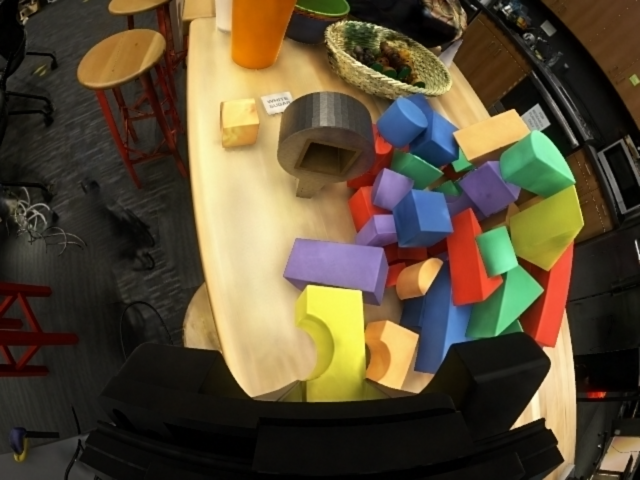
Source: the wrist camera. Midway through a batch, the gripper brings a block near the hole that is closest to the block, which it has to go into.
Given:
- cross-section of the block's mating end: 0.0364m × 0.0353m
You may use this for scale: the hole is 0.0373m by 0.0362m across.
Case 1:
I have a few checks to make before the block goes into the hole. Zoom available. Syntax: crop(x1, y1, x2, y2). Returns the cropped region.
crop(170, 80, 520, 430)
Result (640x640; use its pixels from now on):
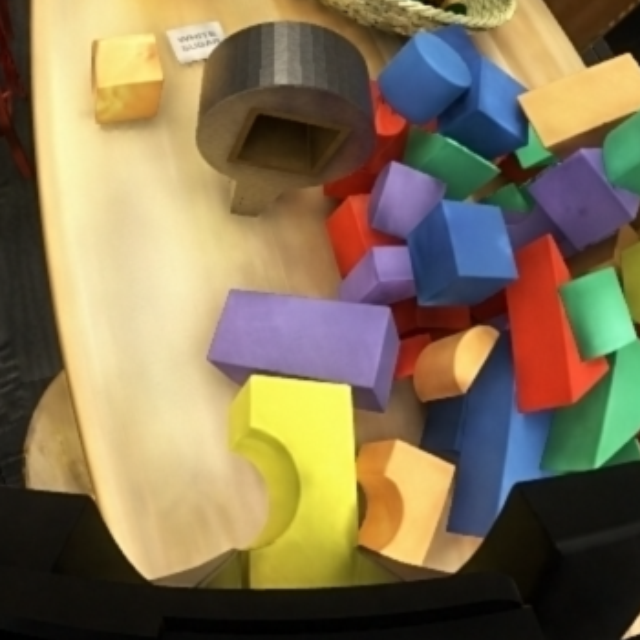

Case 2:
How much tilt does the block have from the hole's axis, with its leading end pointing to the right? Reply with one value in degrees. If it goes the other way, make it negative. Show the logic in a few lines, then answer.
Leading end at (286, 395)
50 mm back along its center line: (288, 531)
If it were straight, that would be at (286, 530)
The difference has a component of 1.7 px to the right
At about 2.88 px/mm, that's 1.7 / 2.88 = 0.6 mm
Its rear end leans asin(0.6 / 50) = 1° that way, so its leading end points to the left
Answer: -1

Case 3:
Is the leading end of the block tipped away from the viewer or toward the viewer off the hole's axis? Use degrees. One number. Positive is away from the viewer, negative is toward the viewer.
13

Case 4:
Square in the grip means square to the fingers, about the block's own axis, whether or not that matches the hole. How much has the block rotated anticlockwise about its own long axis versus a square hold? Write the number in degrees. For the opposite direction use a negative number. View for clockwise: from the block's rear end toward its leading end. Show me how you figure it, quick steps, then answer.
Across its leading end, its midline runs from (238, 390) to (332, 400)
Square in the fingers, that would run from (237, 396) to (336, 394)
So it's rolled about 19° clockwise
Answer: -19
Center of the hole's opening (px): (286, 145)
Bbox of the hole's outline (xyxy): [235, 113, 341, 172]
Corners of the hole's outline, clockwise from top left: (258, 113), (341, 131), (310, 172), (235, 159)
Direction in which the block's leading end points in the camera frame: [0.00, -0.85, 0.53]
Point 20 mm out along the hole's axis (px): (286, 183)
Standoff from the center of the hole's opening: 109.5 mm
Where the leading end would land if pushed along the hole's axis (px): (285, 144)
